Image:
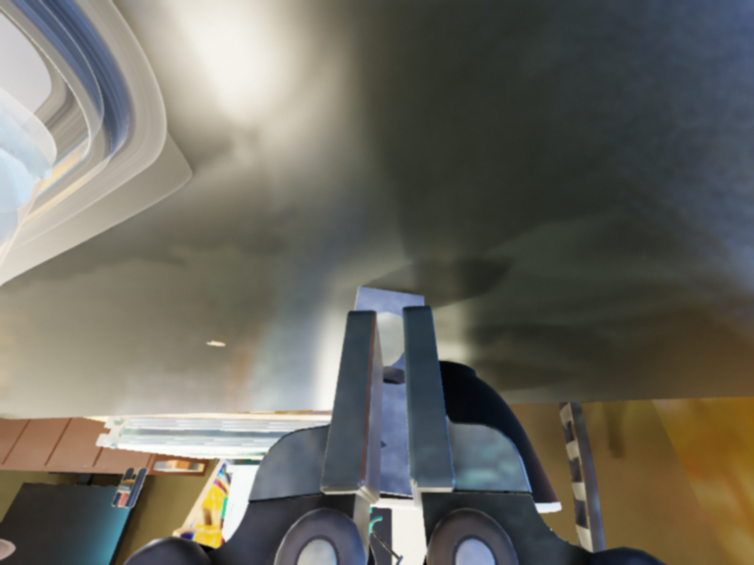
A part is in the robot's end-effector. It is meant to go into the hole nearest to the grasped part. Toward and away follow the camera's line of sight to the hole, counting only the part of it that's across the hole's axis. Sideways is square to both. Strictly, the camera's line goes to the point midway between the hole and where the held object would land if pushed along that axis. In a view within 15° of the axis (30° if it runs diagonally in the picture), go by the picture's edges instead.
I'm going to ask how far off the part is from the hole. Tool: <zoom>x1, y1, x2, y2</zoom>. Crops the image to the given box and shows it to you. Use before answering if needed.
<zoom>330, 280, 460, 410</zoom>
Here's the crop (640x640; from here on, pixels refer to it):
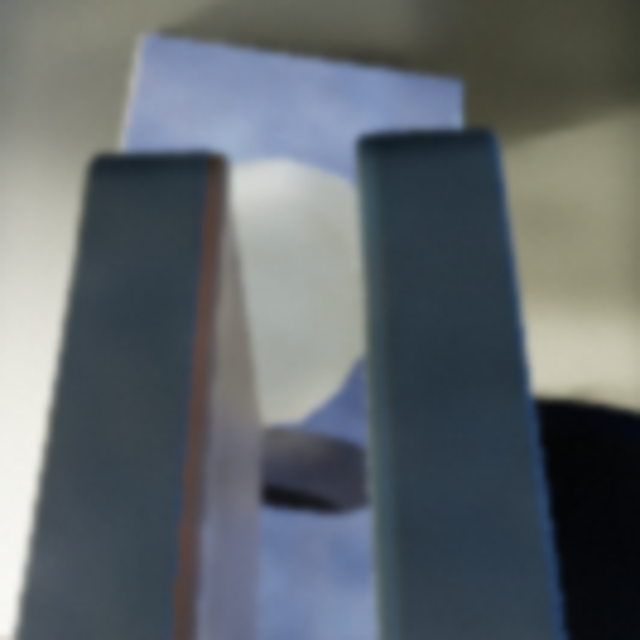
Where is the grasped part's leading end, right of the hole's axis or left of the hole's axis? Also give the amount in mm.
left, 1.5 mm
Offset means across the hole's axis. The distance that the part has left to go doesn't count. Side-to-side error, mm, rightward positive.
-1.5 mm
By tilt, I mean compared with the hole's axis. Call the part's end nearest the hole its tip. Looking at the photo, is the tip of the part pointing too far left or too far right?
It's pointing too far right.
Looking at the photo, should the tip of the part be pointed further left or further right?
It should be pointed further left.
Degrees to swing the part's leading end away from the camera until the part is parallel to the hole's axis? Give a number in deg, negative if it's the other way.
+16
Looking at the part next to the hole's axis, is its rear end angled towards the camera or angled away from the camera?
away
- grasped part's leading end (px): [258, 421]
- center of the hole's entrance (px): [269, 465]
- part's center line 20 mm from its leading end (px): [281, 173]
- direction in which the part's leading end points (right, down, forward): [-0.04, 0.78, 0.62]
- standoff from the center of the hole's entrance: 7.7 mm
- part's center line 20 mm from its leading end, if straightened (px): [307, 283]
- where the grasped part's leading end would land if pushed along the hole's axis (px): [244, 461]
